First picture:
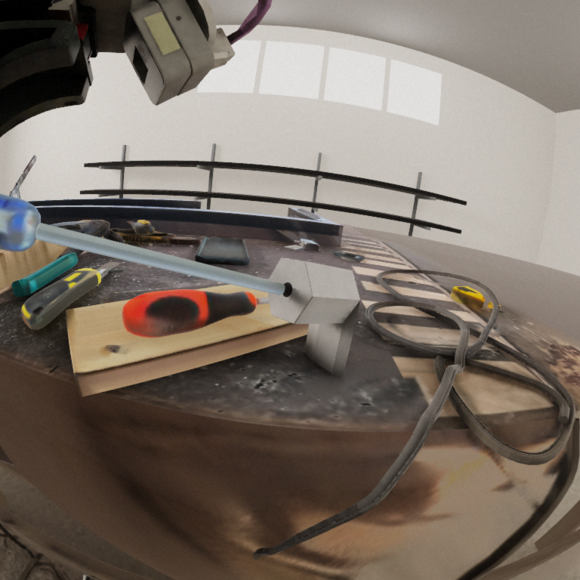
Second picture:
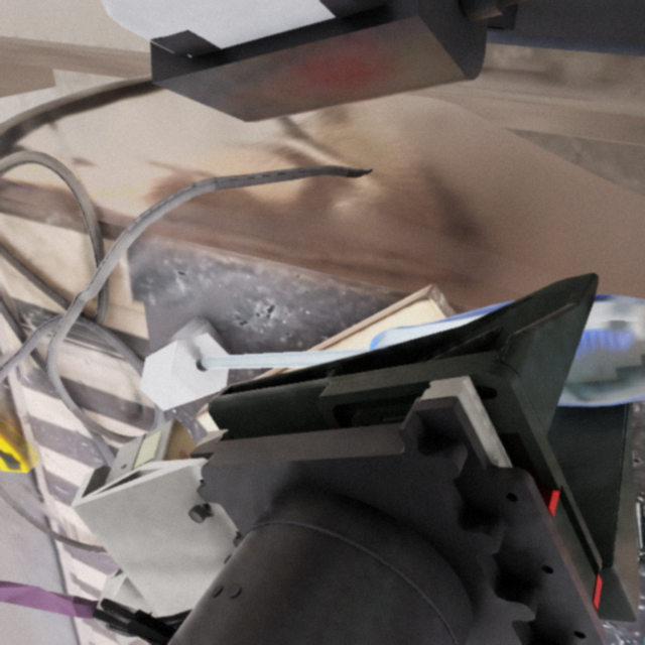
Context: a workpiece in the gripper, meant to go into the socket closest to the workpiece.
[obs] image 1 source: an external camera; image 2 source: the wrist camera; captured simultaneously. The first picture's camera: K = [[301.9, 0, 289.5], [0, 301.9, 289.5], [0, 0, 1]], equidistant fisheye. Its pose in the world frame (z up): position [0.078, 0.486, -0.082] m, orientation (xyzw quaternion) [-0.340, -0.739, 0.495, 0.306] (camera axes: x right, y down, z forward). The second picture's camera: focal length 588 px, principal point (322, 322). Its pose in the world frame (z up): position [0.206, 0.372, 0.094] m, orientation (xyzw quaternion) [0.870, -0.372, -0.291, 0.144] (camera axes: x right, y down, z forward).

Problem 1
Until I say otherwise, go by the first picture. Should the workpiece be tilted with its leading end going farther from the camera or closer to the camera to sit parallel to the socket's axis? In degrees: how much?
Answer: farther, 9°
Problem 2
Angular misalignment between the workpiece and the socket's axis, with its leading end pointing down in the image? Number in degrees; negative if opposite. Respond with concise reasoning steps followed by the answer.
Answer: Leading end at (282, 289)
50 mm back along its center line: (198, 268)
If it were straight, that would be at (202, 282)
The difference has a component of 13.5 px up in the image
At about 2.1 px/mm, that's 13.5 / 2.1 = 6.4 mm
Its back end leans asin(6.4 / 50) = 7° that way, so its leading end points down in the image
Answer: 7
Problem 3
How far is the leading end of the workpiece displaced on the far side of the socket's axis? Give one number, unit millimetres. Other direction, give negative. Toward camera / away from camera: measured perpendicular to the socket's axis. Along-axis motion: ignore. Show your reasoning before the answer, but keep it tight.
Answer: The first picture: leading end at (282, 289), socket at (287, 289)
The second picture: leading end at (205, 362), socket at (202, 364)
Let g be the gap along the axis, d the offset away from the first picture's camera, and s the offset downward in the first picture
s ≈ 0.3 mm
In the first picture it looks 2.4 mm out along the axis: 0.74 g + 0.67 d = 2.4
In the second picture it looks -0.2 mm across the axis (down is positive): 0.87 d - 0.49 s = -0.2
Solving: g = 3.3 mm, d = -0.1 mm
Answer: -0.1
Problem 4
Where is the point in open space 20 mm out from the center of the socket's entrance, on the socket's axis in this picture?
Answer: (259, 287)
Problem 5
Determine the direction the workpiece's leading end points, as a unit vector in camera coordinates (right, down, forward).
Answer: [0.81, 0.20, 0.55]
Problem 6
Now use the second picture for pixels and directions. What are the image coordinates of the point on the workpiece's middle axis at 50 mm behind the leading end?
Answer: (256, 360)
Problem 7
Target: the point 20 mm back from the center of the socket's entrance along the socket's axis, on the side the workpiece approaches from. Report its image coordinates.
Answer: (219, 356)
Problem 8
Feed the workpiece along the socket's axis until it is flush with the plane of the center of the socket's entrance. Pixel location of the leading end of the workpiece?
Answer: (202, 363)
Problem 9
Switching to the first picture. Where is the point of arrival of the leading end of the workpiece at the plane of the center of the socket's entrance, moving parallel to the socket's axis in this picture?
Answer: (287, 290)
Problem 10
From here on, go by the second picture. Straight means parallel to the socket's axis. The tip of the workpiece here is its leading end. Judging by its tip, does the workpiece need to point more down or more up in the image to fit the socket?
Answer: down
